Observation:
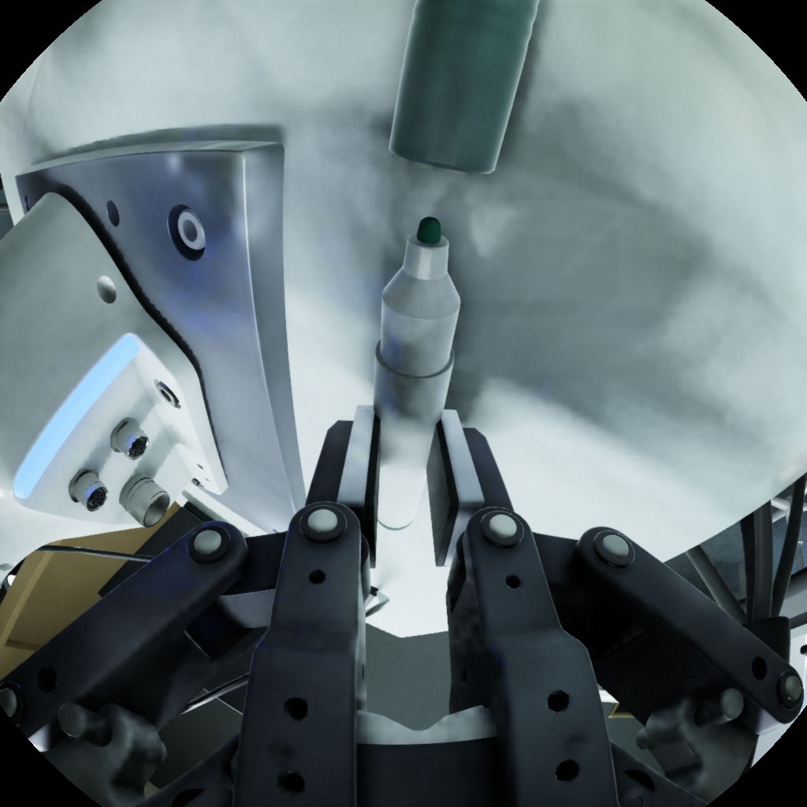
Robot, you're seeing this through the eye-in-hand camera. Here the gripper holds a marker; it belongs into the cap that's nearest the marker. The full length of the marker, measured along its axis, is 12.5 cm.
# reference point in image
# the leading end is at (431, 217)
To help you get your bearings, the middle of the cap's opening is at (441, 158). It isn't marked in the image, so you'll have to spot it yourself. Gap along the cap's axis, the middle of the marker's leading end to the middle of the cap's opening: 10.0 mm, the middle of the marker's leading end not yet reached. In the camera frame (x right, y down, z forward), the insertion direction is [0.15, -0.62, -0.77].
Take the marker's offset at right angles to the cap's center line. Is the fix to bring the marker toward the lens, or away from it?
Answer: Away from the lens, 2.7 mm.
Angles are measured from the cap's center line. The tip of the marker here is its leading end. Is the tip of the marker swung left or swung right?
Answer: It's swung left.
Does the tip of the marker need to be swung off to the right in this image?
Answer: Yes.
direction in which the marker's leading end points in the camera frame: [0.07, -0.63, -0.77]
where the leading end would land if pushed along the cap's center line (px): (443, 161)
